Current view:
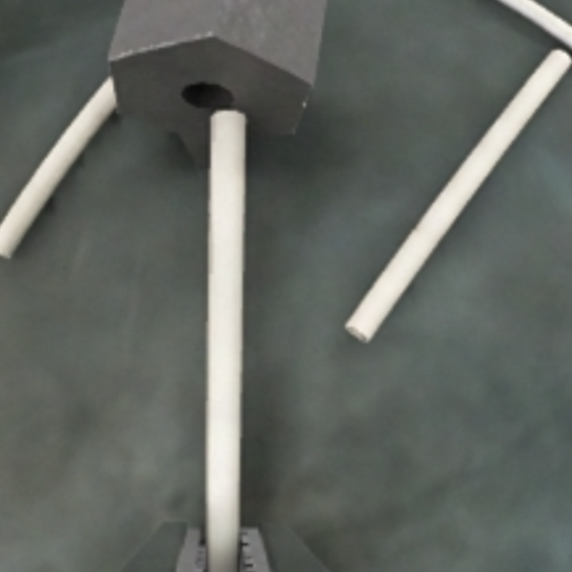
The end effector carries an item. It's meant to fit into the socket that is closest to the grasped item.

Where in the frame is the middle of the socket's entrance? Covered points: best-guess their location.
(207, 96)
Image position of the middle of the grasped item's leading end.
(228, 117)
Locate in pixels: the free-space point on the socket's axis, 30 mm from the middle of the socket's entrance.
(177, 256)
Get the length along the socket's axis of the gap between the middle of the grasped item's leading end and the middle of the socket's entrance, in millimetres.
2.0 mm
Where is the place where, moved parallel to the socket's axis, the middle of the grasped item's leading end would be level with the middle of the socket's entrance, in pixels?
(230, 108)
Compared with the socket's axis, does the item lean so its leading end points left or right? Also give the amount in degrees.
left, 8°
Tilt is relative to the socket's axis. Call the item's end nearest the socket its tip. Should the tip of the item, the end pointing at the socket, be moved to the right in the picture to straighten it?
Yes
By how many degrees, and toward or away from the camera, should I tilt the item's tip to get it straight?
7 degrees, away from the camera.
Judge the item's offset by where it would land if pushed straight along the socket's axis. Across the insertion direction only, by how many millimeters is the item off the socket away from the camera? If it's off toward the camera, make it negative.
+2.7 mm
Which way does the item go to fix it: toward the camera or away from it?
Toward the camera, 2.7 mm.
